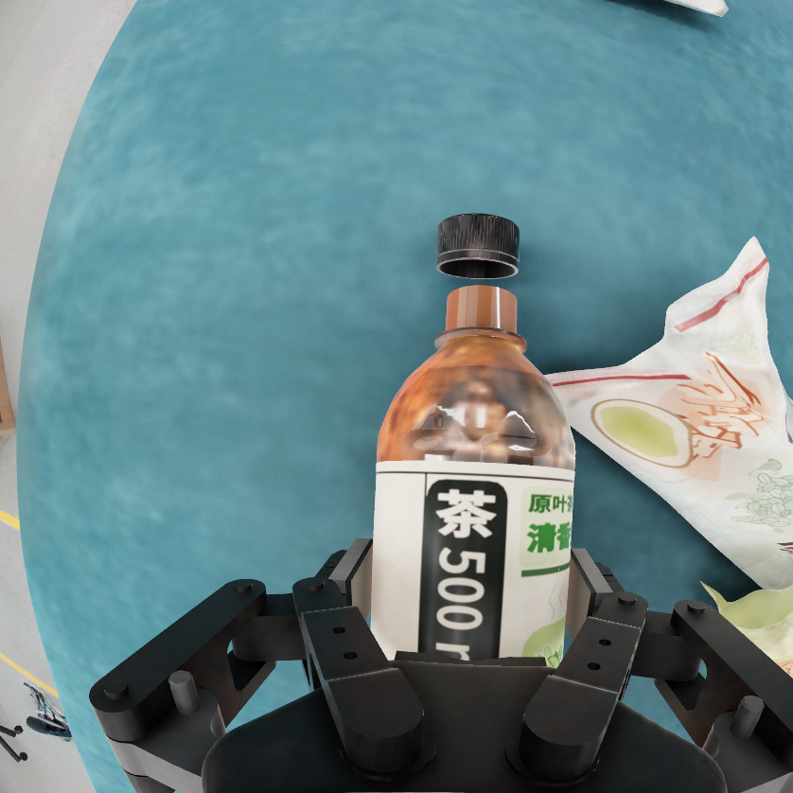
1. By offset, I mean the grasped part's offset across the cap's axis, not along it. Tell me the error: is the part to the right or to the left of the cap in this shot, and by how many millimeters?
To the right, 2.2 millimeters

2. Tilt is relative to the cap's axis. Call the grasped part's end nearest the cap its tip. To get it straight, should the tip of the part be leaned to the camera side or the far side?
Lean it 14° to the camera side.

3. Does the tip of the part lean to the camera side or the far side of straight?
It leans to the far side, by 14°.

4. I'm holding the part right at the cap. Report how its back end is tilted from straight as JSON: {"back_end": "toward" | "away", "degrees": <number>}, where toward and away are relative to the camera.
{"back_end": "toward", "degrees": 14}
